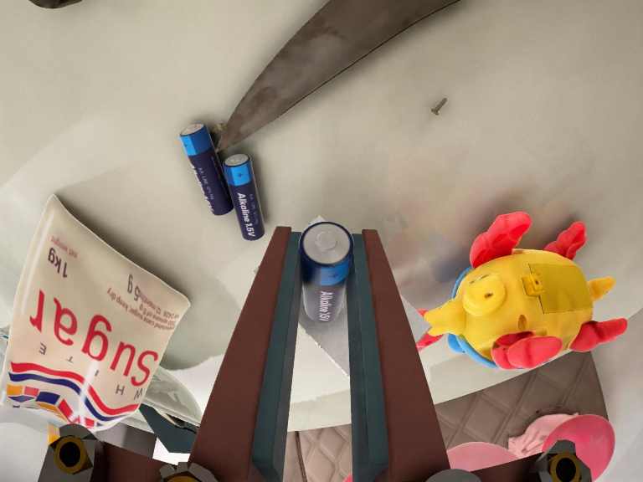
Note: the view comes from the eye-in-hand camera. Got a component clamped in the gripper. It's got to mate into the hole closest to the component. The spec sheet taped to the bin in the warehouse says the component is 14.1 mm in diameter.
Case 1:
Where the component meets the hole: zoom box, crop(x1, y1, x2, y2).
crop(250, 230, 380, 360)
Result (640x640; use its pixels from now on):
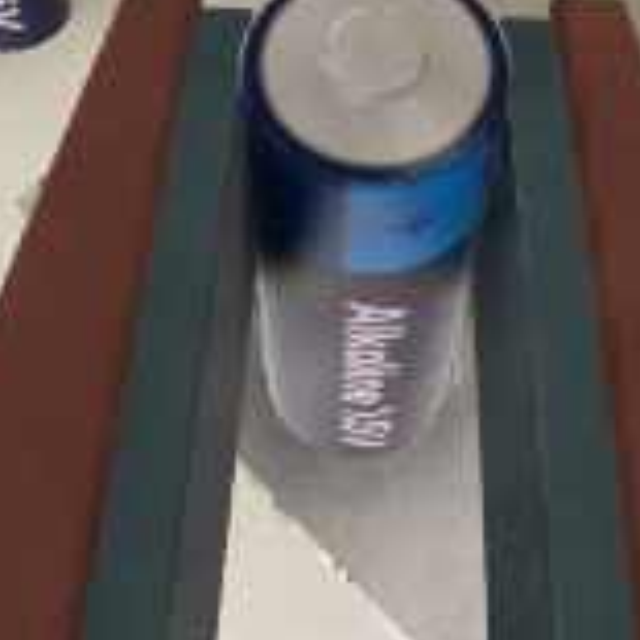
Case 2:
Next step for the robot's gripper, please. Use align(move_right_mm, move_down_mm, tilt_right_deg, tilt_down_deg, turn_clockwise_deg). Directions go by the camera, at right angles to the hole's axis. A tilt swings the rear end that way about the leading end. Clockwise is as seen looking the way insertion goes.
align(0.7, -5.3, -1, 10, 0)
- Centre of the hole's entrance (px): (365, 320)
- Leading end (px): (356, 376)
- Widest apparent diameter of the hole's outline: 225 px
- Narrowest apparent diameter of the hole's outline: 218 px
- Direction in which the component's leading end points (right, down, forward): [-0.02, 0.52, 0.86]
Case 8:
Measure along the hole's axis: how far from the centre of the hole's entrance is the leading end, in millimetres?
Hard to tell when looking along the axis: about 0 to 12 mm. A side view would help.
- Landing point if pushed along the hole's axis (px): (356, 382)
